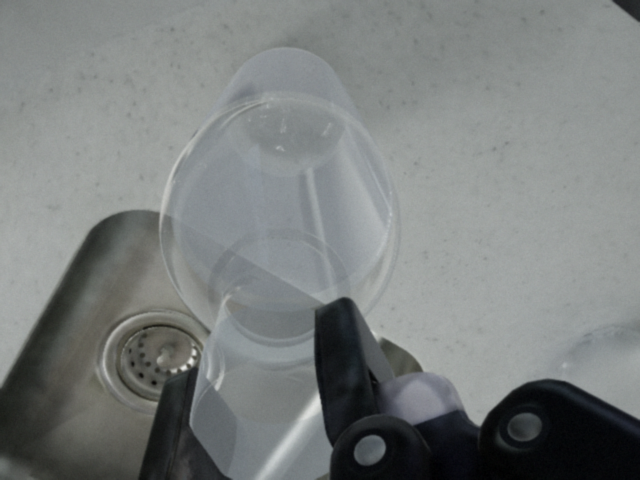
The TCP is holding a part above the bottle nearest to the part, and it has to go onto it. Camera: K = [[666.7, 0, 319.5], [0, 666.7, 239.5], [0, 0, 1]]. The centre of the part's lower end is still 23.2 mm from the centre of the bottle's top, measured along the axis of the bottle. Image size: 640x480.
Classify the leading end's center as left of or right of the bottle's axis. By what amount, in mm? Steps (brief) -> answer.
Leading end at (276,366), bottle at (279,298)
Gap along the axis ≈ 23.2 mm
Pushed straight on, it lands at (278,313)
Its miss has a component of 0.3 px left
Scale that way ≈ 4.37 px/mm
Offset = 0.3 / 4.37 = 0.1 mm
Answer: left, 0.1 mm
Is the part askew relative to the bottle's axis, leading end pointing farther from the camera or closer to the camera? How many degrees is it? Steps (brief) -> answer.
If it were straight, the part would be seen about 31° from end-on
It's seen about 37° from end-on
Its rear end leans 37 - 31 = 6° farther from the camera, so its leading end points closer to the camera
Answer: closer, 6°
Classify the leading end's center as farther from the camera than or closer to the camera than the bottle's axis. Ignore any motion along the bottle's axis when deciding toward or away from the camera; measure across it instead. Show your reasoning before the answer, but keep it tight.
Leading end at (276,366), bottle at (279,298)
Gap along the axis ≈ 23.2 mm
Pushed straight on, it lands at (278,313)
Its miss has a component of 14.9 px farther from the camera
Scale that way ≈ 3.94 px/mm
Offset = 14.9 / 3.94 = 3.8 mm
Answer: farther
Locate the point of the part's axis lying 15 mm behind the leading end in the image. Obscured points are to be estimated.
(275,417)
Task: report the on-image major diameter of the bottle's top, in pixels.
145 px
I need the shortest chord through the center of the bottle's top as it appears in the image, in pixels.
131 px
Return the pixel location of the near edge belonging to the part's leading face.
(279,302)
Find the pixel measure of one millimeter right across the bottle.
4.4
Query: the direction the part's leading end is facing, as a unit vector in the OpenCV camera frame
[-0.04, -0.44, 0.90]
